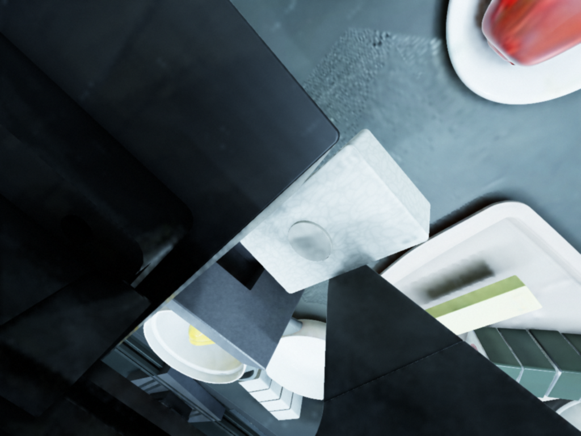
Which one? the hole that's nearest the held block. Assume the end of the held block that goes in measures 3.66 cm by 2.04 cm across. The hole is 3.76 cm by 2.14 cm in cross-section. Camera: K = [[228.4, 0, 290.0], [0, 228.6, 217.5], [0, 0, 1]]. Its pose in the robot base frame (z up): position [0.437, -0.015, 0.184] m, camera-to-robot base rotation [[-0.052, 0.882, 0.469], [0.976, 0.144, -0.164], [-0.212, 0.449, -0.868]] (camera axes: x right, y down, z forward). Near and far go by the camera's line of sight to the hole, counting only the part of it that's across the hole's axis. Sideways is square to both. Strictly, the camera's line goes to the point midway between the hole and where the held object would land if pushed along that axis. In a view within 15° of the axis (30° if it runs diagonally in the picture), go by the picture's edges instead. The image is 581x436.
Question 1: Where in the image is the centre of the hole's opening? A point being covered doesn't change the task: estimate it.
(237, 257)
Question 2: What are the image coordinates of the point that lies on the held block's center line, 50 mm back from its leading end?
(346, 209)
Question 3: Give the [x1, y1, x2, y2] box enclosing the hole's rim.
[202, 225, 268, 290]
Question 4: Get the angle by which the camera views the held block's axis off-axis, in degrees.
38°
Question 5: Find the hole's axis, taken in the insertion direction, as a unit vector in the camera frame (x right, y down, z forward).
[-0.54, 0.36, 0.76]
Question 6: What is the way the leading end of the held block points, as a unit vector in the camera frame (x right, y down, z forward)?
[-0.58, 0.45, 0.68]
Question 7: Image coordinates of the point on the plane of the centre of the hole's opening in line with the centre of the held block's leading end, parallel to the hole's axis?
(248, 267)
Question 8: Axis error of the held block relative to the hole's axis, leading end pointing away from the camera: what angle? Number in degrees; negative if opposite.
-6
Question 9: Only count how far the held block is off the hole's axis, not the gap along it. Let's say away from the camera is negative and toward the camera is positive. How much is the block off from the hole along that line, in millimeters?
-3 mm
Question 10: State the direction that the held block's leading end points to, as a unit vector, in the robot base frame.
[0.74, -0.61, -0.27]
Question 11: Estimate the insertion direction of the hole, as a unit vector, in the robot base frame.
[0.70, -0.60, -0.38]
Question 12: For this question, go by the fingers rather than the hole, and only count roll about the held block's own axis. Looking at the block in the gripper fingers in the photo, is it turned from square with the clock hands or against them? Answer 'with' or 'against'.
with
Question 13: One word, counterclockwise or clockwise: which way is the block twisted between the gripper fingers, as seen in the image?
clockwise
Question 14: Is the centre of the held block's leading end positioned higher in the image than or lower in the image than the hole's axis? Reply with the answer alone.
Lower
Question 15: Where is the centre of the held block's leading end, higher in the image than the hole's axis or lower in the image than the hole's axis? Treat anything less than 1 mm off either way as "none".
Lower
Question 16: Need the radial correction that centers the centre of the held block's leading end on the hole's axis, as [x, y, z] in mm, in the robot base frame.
[-6.3, -7.3, -0.2]
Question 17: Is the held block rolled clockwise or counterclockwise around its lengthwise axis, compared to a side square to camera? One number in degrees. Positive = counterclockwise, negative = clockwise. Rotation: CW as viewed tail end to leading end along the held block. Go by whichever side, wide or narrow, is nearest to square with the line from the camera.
+15
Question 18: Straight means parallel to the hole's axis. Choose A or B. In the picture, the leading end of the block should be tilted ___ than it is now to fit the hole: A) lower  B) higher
B
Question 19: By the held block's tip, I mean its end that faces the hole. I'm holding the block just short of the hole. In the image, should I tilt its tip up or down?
Up
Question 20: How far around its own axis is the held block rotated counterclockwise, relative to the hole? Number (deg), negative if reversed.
-7
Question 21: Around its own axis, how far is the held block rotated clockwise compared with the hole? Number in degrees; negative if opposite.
+7
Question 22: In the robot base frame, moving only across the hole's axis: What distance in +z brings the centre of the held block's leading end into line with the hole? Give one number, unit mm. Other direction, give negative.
0
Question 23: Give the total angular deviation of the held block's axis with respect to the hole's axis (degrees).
7°
